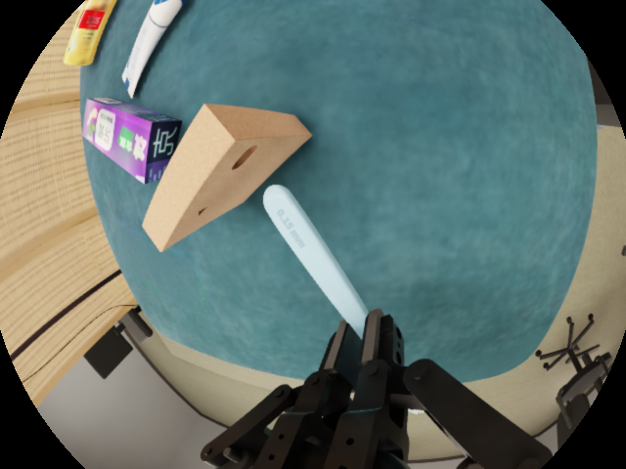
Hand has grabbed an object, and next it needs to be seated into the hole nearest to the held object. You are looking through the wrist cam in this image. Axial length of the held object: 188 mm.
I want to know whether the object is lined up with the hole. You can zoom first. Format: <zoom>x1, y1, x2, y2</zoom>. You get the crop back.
<zoom>200, 120, 370, 290</zoom>
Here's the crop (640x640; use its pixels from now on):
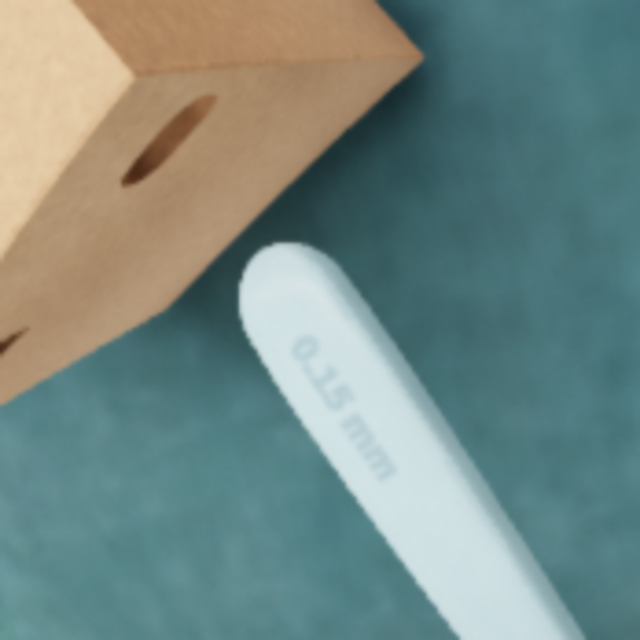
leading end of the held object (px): [261, 251]
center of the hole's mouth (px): [168, 141]
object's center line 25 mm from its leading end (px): [371, 420]
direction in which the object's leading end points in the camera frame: [-0.54, -0.83, -0.15]
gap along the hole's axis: 16.4 mm
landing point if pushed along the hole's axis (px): [179, 153]

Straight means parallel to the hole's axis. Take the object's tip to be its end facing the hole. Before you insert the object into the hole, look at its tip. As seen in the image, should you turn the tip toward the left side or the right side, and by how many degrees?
The left side, 7 degrees

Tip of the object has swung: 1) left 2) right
2

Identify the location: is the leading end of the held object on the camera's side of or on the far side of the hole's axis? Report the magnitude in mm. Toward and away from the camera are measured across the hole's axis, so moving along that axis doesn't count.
7.1 mm to the far side
